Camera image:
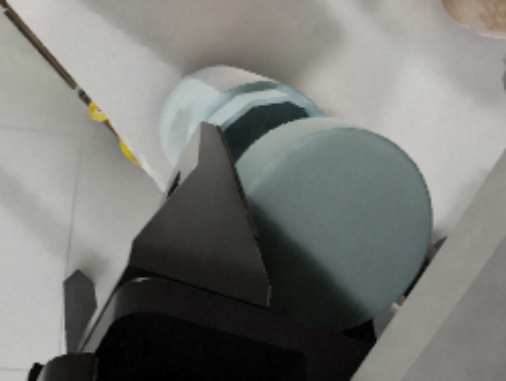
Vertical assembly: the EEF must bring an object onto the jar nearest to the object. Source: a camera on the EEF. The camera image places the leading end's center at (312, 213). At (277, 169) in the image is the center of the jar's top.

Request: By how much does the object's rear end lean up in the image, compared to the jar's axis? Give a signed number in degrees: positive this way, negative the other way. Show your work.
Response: Leading end at (312, 213)
10 mm back along its center line: (329, 227)
If it were straight, that would be at (329, 227)
The difference has a component of 0.2 px down in the image
At about 4.75 px/mm, that's 0.2 / 4.75 = 0.0 mm
Its rear end leans asin(0.0 / 10) = 0° that way
Answer: 0

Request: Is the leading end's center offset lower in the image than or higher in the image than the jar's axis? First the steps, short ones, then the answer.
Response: Leading end at (312, 213), jar at (277, 169)
Gap along the axis ≈ 23.2 mm
Pushed straight on, it lands at (280, 187)
Its miss has a component of 18.0 px down in the image
Scale that way ≈ 4.01 px/mm
Offset = 18.0 / 4.01 = 4.5 mm
Answer: lower
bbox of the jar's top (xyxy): [206, 97, 345, 240]
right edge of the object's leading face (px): (401, 204)
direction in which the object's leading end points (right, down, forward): [-0.33, -0.32, 0.89]
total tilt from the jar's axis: 0 degrees
